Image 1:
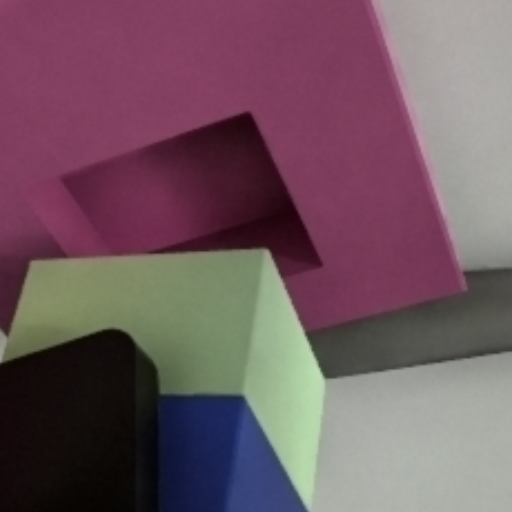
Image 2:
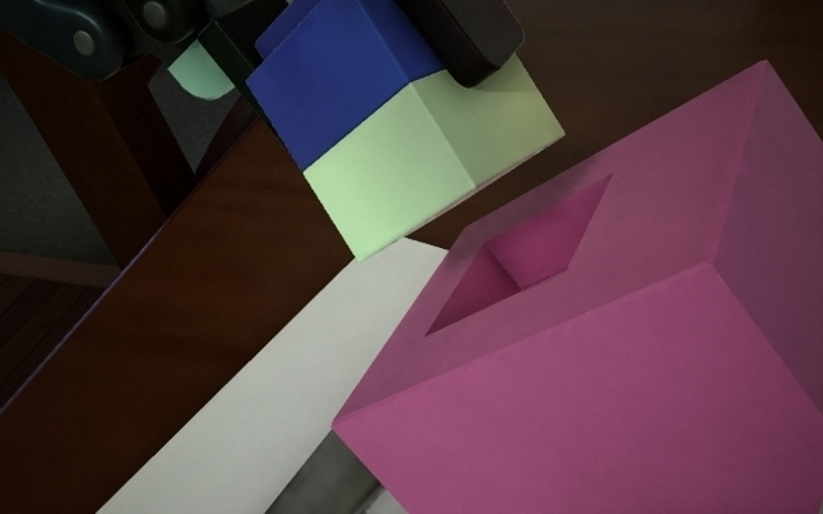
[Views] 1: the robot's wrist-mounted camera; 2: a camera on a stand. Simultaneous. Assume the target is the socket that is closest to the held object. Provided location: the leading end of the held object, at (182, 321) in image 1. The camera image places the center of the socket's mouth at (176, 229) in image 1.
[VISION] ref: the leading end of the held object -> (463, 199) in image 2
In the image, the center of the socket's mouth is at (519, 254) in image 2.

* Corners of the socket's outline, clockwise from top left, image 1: (18, 189), (249, 110), (324, 266), (117, 324)
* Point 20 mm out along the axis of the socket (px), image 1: (183, 343)
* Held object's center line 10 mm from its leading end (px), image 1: (169, 387)
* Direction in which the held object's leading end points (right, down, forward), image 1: [0.23, -0.83, 0.51]
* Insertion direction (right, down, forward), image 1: [0.03, -0.77, 0.64]
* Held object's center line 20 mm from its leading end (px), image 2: (405, 105)
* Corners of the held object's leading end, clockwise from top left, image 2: (358, 264), (475, 188), (567, 134), (453, 207)
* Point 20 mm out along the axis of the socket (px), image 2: (452, 169)
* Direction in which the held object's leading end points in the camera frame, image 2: [0.53, 0.85, 0.01]
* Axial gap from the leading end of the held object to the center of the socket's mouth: 14.1 mm
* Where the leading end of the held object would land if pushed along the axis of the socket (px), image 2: (509, 257)
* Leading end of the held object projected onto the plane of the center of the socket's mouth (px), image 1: (177, 243)
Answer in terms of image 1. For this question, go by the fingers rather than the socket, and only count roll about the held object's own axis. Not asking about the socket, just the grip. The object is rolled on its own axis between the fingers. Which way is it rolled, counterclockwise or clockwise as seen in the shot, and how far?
Clockwise, 7°
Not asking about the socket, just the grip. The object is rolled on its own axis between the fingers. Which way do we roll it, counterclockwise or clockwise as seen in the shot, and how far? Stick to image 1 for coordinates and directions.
Counterclockwise, 7°
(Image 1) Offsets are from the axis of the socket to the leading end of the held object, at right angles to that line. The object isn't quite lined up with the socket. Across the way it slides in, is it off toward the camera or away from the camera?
away
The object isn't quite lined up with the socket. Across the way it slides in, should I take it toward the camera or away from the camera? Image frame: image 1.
toward
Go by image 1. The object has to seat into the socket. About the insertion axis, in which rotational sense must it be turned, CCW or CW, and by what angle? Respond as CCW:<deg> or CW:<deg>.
CCW:4
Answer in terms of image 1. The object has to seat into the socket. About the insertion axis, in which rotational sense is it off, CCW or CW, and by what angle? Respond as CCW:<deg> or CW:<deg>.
CW:4
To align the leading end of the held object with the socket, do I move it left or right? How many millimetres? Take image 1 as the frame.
0.1 mm left
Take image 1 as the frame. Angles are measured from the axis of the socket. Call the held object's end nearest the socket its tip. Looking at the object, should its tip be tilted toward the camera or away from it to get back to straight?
away
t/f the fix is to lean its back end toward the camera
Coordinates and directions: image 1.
true
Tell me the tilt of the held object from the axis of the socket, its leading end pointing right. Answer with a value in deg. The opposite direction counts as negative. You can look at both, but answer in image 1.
12
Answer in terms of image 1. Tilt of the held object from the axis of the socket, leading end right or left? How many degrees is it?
12 degrees right
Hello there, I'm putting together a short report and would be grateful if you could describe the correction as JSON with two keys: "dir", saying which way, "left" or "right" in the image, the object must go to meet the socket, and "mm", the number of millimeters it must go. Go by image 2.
{"dir": "right", "mm": 1.8}
